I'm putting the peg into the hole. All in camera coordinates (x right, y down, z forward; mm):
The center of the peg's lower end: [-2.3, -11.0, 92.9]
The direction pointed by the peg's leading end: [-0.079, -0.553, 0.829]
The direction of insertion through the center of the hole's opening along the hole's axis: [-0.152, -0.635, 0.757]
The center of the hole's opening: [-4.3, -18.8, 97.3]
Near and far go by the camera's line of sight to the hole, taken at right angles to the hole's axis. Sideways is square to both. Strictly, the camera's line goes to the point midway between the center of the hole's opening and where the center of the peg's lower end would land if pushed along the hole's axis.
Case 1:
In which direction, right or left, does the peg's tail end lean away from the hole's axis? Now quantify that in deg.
left, 3°
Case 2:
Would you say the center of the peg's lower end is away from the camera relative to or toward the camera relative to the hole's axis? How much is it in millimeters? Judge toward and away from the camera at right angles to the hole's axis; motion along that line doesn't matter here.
away, 3.2 mm
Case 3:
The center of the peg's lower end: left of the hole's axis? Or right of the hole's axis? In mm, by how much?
right, 0.1 mm
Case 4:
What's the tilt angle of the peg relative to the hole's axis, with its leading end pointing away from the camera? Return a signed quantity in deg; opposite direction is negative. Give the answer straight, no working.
7
